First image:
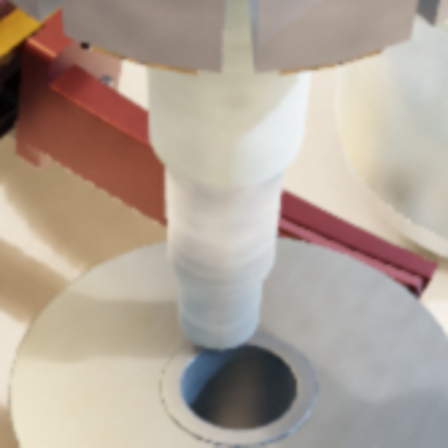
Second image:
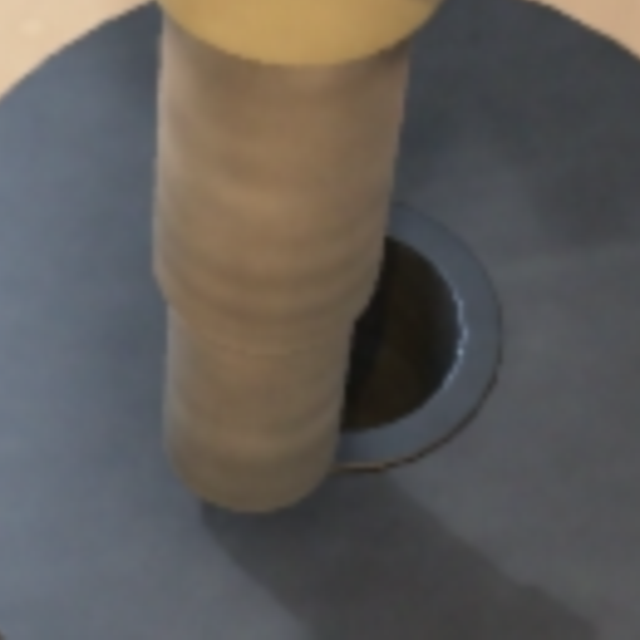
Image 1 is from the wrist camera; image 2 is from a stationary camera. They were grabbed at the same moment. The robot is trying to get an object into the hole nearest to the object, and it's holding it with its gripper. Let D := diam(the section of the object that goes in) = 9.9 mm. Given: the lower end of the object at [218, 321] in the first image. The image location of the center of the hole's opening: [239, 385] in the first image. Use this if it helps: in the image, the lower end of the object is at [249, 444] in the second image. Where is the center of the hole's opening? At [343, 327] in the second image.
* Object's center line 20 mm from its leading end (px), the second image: [267, 246]
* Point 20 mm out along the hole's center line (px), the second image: [345, 140]
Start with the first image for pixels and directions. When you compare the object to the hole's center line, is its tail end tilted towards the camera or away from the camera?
Towards
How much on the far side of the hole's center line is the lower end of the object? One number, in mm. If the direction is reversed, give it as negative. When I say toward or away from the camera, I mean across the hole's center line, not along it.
9.7
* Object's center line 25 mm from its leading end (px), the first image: [222, 230]
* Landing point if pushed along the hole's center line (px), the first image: [218, 326]
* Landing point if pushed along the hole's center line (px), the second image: [249, 456]
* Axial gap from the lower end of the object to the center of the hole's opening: 1.5 mm
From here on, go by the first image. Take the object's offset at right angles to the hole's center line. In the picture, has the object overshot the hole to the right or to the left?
It has overshot to the left.
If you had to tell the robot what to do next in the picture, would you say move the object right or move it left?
I'd say move it right.
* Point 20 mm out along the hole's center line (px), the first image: [246, 311]
